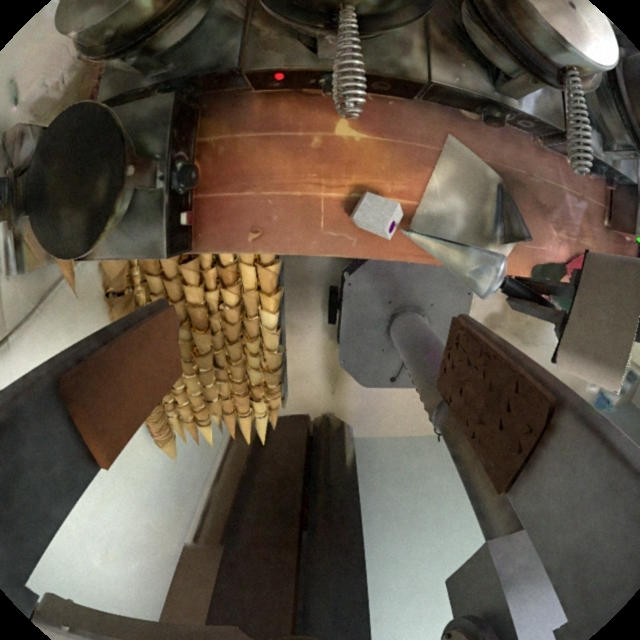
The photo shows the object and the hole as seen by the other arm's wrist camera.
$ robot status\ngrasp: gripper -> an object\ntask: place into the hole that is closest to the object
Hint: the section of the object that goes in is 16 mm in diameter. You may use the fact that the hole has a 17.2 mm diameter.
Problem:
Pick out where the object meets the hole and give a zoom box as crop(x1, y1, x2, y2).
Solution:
crop(360, 180, 460, 280)
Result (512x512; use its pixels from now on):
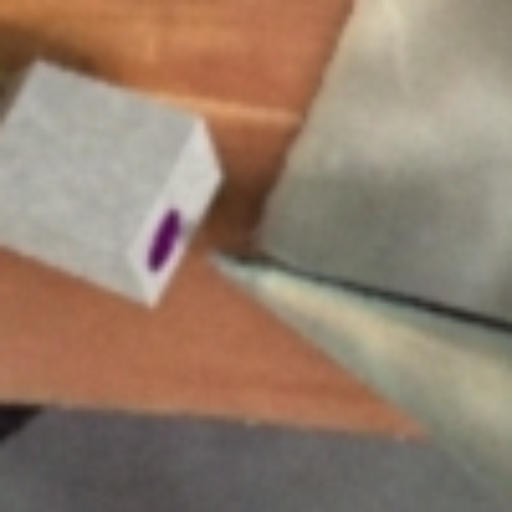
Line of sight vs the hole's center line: 71°
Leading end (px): [206, 254]
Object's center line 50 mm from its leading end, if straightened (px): [375, 326]
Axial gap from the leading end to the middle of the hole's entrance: 13 mm

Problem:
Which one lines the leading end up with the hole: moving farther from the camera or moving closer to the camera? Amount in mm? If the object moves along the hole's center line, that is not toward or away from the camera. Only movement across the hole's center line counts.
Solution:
Unclear from this view: probably between 2 mm closer and 16 mm farther. I'd look again from closer, or from another side.
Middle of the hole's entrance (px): [164, 240]
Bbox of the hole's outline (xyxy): [149, 211, 179, 269]
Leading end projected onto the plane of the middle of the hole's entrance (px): [163, 236]

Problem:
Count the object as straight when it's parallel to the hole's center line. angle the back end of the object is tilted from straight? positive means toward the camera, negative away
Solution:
-5°

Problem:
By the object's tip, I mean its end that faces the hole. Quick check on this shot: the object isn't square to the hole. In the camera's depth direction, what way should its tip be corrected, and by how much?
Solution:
Away from the camera, 5°
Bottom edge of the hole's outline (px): [153, 269]
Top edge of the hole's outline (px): [175, 211]
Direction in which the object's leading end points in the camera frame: [-0.82, -0.48, 0.32]
